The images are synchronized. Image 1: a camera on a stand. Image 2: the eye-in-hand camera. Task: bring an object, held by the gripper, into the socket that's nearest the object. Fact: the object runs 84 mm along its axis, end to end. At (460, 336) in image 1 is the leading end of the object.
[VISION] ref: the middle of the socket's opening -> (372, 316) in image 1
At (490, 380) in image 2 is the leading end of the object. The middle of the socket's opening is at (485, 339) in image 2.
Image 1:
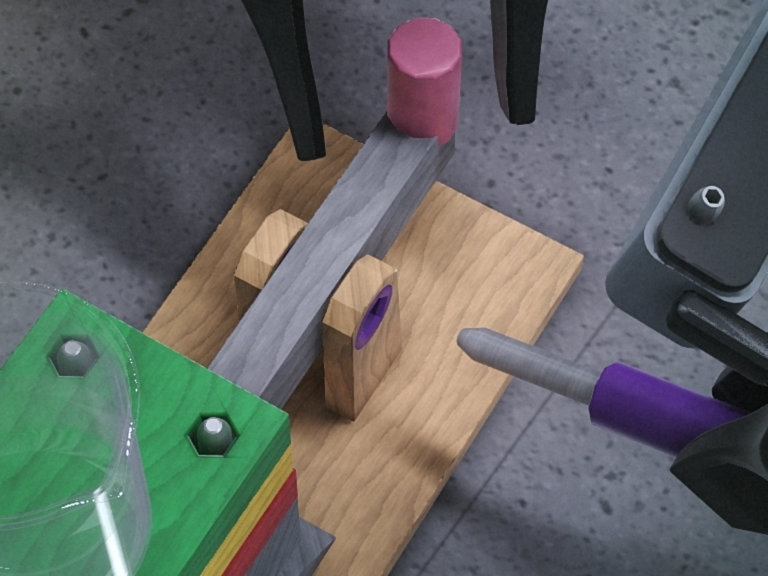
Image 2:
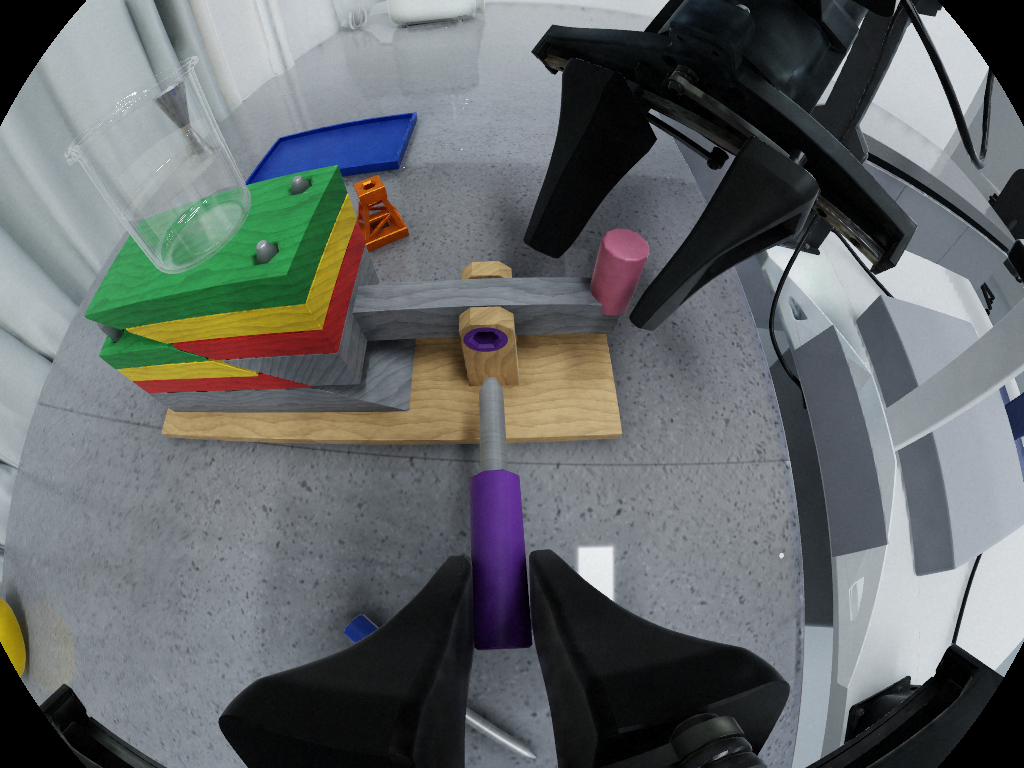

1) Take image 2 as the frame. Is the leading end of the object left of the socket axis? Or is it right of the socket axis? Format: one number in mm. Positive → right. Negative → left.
1.8
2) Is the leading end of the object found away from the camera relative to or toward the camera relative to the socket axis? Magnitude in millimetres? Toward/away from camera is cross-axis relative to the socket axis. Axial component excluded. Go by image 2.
toward, 8.1 mm
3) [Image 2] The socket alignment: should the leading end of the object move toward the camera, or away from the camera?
away
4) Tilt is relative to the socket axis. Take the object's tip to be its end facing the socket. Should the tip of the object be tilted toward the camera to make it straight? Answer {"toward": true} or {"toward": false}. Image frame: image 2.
{"toward": true}
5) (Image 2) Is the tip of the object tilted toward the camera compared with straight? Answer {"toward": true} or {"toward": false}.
{"toward": false}
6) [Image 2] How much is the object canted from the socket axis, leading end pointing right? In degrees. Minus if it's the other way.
-1
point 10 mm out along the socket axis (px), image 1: (410, 336)
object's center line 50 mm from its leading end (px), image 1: (658, 413)
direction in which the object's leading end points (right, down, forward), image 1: [-0.86, -0.33, 0.39]
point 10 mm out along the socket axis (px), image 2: (485, 362)
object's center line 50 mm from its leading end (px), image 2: (496, 524)
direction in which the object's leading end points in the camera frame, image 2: [-0.06, -0.79, 0.61]
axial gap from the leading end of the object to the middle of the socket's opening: 21.7 mm
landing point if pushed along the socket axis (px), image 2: (490, 327)
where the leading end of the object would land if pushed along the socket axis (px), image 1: (377, 293)
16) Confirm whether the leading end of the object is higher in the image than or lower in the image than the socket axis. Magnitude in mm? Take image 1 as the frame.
higher, 5.3 mm
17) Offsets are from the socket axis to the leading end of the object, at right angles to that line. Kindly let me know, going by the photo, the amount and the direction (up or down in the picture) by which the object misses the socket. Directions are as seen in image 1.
Up, 5.3 mm
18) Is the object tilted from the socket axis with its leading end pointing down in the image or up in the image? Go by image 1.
down
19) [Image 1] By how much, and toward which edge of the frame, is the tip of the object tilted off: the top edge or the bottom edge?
6° toward the bottom edge
